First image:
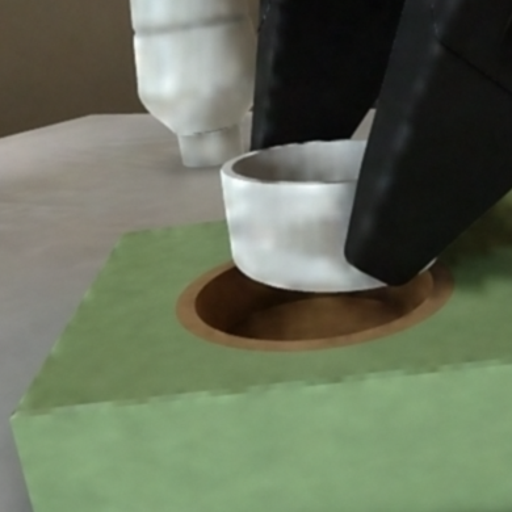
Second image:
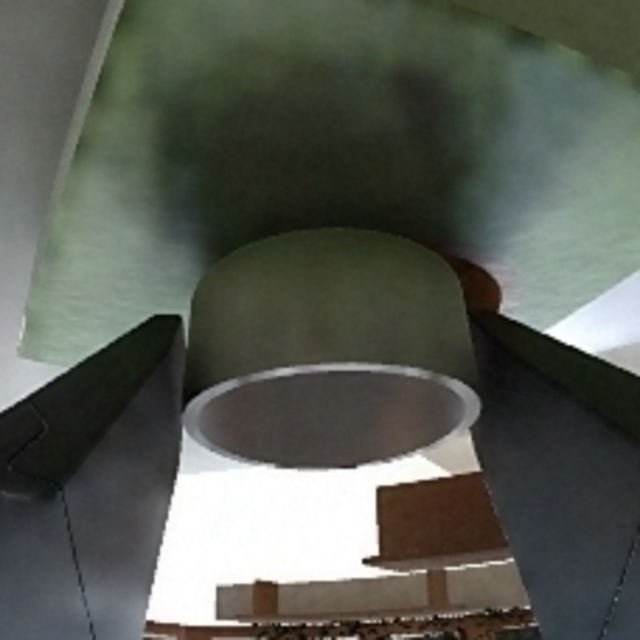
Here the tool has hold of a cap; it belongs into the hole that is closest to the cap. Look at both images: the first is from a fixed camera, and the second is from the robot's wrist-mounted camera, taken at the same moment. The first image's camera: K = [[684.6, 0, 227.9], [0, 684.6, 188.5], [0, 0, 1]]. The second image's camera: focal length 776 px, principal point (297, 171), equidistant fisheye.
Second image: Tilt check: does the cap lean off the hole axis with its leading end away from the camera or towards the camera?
away
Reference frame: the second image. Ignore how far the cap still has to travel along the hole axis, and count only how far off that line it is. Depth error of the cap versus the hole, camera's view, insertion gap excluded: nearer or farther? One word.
nearer
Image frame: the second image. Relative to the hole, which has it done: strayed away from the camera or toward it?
toward
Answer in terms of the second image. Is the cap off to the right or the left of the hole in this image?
The left
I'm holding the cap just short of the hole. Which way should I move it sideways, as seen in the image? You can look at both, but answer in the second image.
Right.
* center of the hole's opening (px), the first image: (310, 286)
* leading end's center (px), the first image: (334, 258)
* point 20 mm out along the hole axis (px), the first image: (296, 179)
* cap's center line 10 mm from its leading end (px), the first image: (331, 208)
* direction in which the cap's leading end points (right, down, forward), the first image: [0.09, 0.97, 0.24]
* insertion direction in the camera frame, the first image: [0.15, 0.96, 0.25]
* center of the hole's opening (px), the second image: (368, 316)
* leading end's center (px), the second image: (327, 297)
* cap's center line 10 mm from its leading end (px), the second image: (329, 361)
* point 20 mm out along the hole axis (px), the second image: (374, 442)
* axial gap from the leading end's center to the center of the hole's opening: 1.1 mm
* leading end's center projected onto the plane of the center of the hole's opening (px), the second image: (326, 290)
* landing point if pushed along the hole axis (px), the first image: (335, 264)
